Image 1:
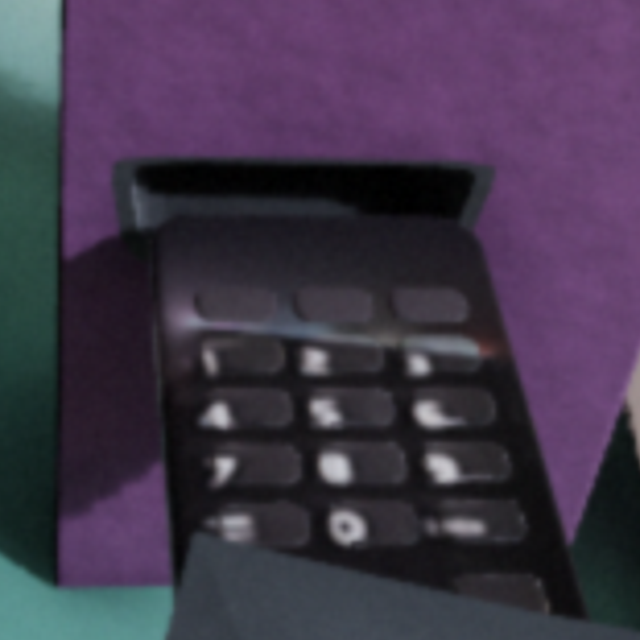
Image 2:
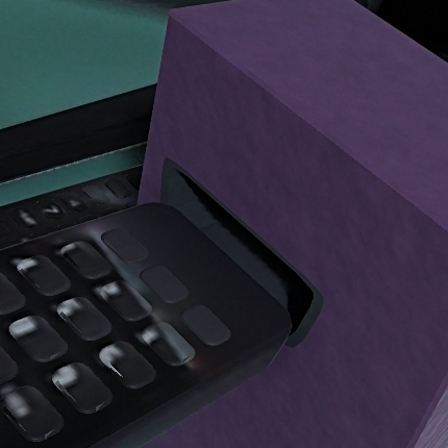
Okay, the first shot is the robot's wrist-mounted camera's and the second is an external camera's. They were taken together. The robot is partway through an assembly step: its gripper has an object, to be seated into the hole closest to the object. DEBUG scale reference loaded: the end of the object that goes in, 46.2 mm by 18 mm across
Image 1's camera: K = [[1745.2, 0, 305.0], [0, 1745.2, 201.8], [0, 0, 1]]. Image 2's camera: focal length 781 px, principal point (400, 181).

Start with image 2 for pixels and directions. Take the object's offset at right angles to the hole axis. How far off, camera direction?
3.9 mm too far from the camera.
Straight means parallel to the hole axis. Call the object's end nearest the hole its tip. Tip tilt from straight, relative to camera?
4° away from the camera.
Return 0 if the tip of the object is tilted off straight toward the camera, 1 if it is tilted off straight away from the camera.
1
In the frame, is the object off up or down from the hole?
down
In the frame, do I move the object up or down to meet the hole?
up
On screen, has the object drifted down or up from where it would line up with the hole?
Down
